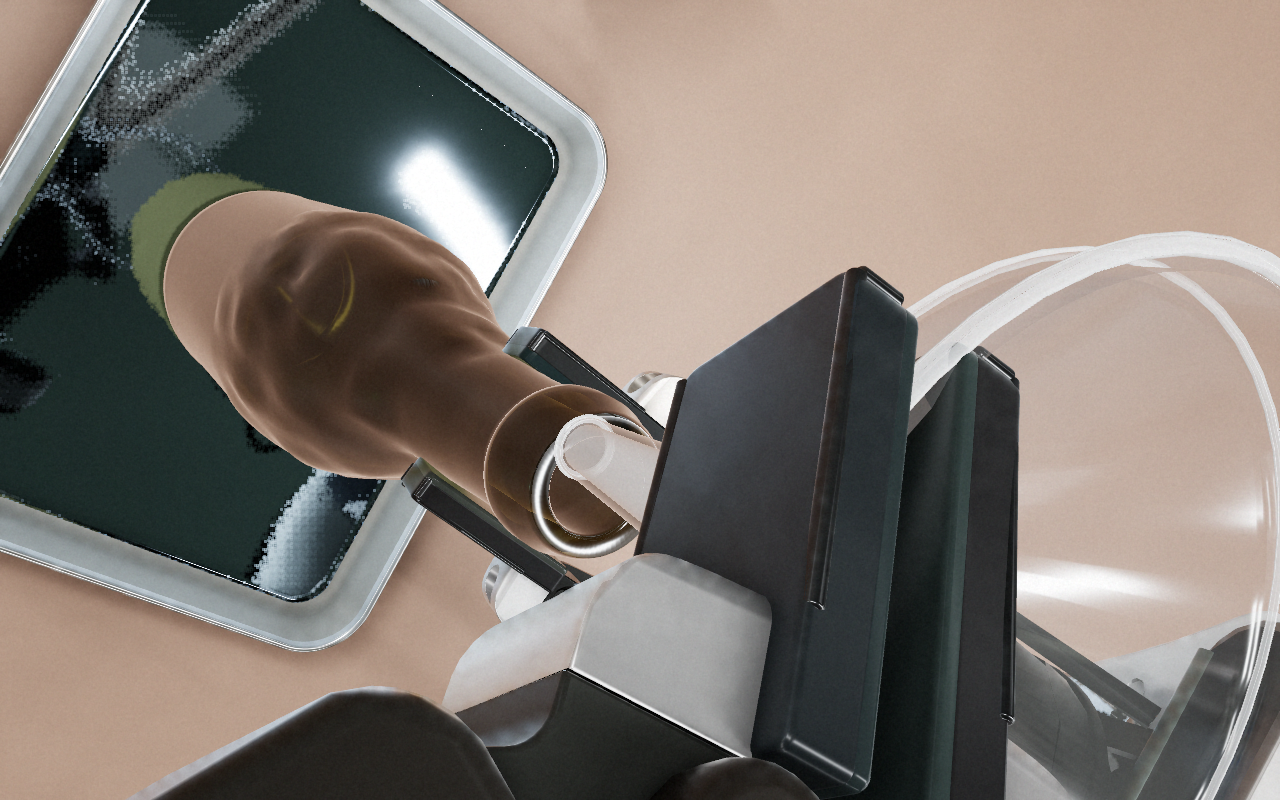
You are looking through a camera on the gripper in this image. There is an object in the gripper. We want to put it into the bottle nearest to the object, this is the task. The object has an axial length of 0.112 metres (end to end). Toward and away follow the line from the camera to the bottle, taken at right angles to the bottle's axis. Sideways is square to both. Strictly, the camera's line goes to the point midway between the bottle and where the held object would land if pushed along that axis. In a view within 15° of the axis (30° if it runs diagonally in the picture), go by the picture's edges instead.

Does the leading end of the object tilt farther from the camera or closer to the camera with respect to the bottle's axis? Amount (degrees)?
closer, 1.0°
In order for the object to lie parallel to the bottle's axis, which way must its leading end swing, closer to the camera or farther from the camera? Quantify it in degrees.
farther, 1.0°
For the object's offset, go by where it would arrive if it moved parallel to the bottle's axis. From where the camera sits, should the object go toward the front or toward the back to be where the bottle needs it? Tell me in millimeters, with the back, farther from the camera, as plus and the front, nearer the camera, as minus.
+9 mm
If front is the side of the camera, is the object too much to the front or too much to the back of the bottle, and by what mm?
Too much to the front, 9 mm.
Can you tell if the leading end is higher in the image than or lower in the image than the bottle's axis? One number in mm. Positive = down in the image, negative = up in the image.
-5
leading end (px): (583, 446)
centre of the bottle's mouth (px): (598, 487)
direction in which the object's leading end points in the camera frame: [-0.50, -0.23, 0.83]
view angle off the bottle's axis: 32.8°
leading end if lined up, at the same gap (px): (604, 490)
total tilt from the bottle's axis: 1.0°
